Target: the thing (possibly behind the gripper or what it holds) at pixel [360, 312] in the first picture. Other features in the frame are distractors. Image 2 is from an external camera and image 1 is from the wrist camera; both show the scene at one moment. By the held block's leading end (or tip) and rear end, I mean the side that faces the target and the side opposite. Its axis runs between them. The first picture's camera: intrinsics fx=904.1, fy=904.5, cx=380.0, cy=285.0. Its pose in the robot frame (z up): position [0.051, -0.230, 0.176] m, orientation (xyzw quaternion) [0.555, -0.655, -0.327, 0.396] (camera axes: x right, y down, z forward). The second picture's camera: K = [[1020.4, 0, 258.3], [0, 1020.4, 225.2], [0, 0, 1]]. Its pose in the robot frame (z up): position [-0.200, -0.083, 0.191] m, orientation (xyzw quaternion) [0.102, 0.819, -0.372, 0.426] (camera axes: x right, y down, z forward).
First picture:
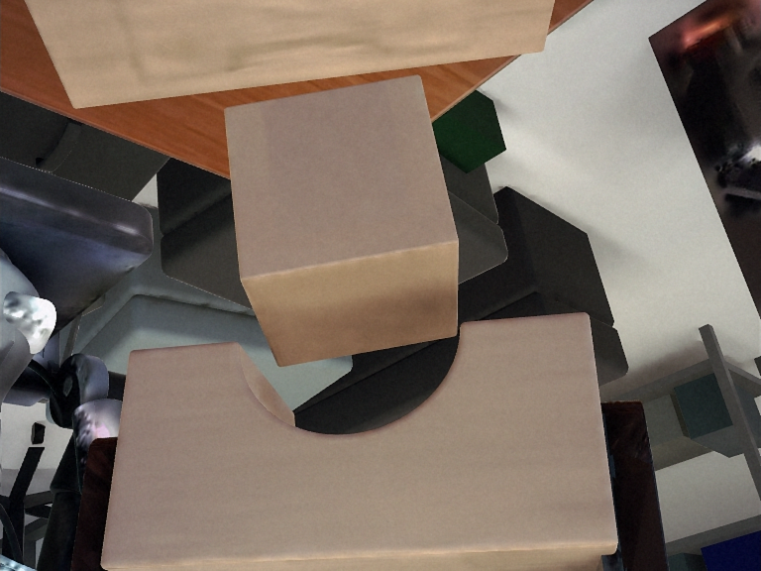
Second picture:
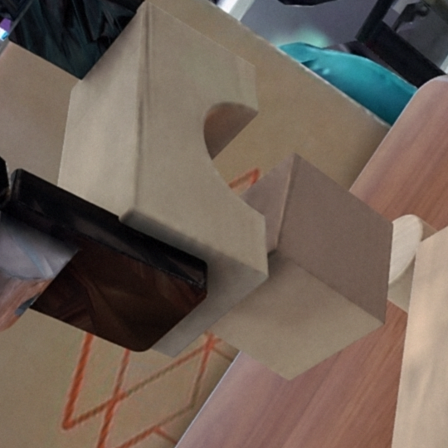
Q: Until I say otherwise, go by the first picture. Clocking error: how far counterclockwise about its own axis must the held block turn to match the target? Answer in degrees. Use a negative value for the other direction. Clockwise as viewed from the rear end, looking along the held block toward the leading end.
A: -6.6
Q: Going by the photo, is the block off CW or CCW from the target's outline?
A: It's off 6.6° CCW.
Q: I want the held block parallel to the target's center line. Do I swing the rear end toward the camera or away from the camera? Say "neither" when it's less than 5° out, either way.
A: neither
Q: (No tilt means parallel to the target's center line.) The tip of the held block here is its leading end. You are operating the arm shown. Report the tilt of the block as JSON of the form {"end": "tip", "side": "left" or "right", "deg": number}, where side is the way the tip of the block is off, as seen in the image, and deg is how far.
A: {"end": "tip", "side": "right", "deg": 8.6}
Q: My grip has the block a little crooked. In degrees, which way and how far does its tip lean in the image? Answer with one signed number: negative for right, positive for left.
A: -8.6°
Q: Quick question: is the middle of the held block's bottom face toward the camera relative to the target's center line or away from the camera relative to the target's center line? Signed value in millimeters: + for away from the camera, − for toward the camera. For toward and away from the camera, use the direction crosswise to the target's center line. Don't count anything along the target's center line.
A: 3.4
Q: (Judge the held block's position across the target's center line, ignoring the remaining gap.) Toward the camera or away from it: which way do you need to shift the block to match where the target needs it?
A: Toward
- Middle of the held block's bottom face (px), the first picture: [370, 371]
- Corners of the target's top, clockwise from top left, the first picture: [236, 280], [461, 241], [460, 339], [277, 370]
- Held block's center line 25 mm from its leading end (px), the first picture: [370, 550]
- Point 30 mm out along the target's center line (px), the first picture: [393, 519]
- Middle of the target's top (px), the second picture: [238, 232]
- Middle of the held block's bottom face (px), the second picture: [218, 204]
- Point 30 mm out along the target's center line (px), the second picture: [119, 153]
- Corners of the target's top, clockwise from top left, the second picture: [208, 218], [293, 147], [274, 249], [182, 318]
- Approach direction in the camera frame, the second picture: [0.77, 0.52, 0.36]
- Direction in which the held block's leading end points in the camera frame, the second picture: [0.78, 0.41, 0.47]
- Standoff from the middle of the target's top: 7.9 mm
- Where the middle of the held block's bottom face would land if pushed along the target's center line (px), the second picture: [248, 224]
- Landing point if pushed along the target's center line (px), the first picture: [362, 323]
